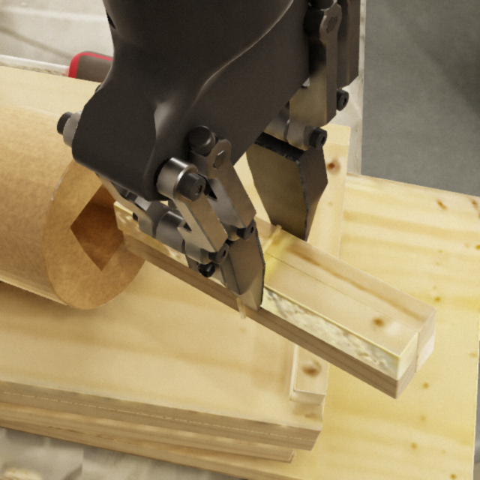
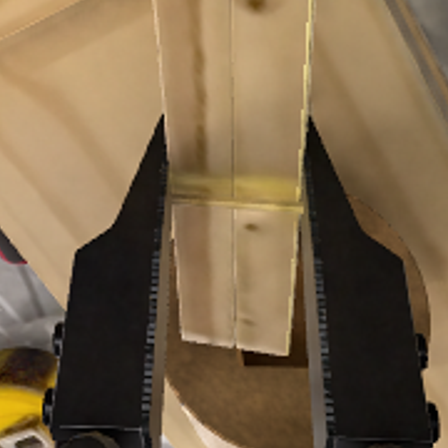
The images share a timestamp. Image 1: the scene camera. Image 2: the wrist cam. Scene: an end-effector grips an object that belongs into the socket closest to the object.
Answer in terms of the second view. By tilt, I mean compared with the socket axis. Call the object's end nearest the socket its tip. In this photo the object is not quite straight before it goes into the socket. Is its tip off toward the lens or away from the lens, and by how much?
Toward the lens, 10°
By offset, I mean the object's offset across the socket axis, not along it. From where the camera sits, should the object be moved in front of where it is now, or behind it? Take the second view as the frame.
in front
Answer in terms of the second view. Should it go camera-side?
Yes.
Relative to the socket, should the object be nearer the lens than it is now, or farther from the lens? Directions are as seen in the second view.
Nearer
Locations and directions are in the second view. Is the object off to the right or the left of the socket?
It's off to the left.
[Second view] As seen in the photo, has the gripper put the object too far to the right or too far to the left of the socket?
It has put it too far to the left.
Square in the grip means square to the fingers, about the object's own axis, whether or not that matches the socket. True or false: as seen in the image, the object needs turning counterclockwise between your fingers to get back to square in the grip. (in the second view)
True
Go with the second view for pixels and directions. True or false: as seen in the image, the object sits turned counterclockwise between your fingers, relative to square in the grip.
False
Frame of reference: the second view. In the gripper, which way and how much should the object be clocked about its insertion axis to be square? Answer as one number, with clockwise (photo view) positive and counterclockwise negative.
-8°
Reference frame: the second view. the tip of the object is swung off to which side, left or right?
left
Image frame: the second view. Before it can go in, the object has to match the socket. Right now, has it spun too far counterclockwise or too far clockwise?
clockwise
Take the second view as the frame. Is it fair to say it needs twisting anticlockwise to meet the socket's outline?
Yes
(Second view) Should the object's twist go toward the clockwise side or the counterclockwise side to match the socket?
counterclockwise
